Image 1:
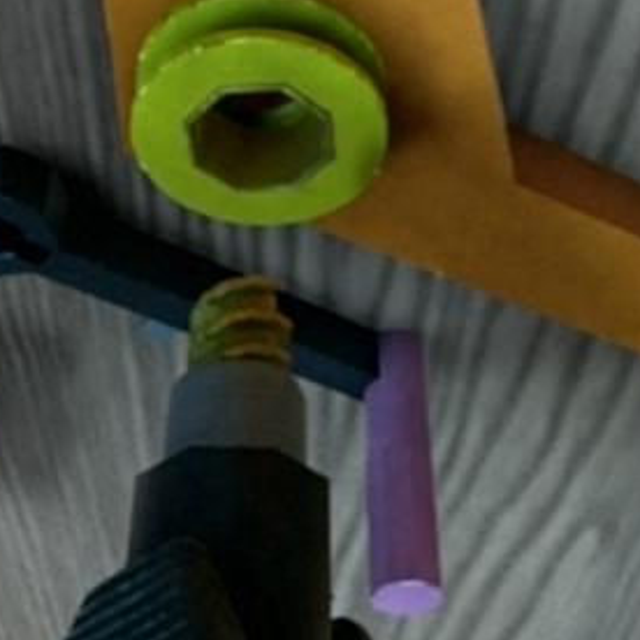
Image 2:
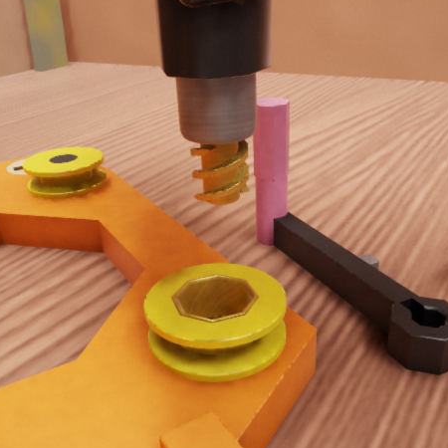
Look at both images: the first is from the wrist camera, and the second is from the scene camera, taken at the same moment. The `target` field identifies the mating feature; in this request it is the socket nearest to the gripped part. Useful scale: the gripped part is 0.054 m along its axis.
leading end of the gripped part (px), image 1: (242,298)
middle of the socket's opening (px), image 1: (260,142)
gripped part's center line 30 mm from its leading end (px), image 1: (232,514)
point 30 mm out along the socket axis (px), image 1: (254,320)
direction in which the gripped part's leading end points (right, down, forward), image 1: [-0.03, -0.77, 0.64]
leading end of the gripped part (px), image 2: (221,198)
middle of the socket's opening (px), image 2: (214,295)
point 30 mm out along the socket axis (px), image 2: (207,177)
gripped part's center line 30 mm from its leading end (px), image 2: (214,56)
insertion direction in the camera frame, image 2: [0.05, 0.89, 0.46]
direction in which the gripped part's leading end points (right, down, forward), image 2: [0.05, 0.88, 0.47]
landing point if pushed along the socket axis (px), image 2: (226,291)
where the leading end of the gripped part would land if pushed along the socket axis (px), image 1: (247,157)
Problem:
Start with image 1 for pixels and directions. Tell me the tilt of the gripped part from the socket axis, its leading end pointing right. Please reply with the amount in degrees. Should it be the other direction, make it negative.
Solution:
0
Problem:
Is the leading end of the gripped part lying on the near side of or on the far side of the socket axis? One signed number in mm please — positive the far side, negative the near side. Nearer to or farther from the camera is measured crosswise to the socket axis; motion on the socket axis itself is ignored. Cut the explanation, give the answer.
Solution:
2.8
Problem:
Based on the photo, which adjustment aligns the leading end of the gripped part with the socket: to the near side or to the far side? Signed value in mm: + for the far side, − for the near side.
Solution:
-2.8
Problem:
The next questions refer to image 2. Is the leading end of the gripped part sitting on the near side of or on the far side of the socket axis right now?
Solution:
far side
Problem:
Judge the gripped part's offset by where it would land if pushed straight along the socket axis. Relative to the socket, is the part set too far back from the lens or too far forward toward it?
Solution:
Too far back from the lens, 1.4 mm.
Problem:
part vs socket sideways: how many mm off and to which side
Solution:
2.9 mm, right
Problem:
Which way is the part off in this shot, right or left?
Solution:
It's off to the right.
